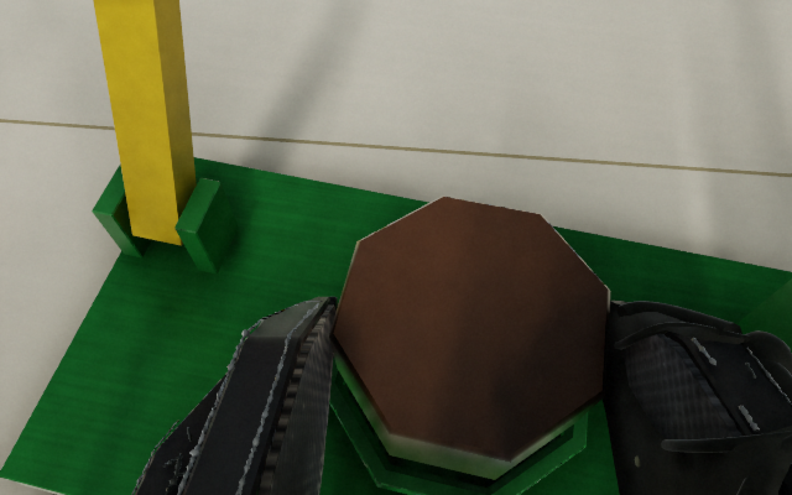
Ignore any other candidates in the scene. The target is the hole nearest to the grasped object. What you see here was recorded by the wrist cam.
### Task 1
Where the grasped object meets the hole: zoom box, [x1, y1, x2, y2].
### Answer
[210, 25, 680, 495]
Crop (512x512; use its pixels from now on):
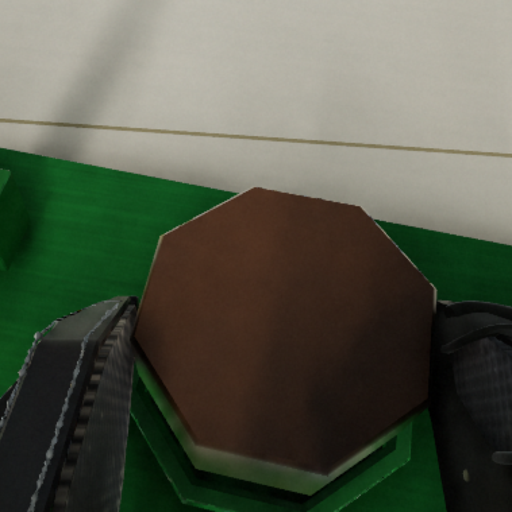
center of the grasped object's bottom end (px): [275, 353]
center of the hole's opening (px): [272, 368]
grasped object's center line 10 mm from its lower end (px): [281, 331]
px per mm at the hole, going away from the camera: 4.9
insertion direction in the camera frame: [-0.01, 0.52, 0.86]
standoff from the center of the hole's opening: 13 mm
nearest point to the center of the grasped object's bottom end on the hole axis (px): [279, 342]
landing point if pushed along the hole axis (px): [268, 377]

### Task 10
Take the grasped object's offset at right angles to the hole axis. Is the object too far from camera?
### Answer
No

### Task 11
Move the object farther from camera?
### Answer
Yes

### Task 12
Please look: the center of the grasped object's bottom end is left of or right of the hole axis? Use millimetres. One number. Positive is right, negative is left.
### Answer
0

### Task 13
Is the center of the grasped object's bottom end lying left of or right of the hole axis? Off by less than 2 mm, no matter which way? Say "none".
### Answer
none
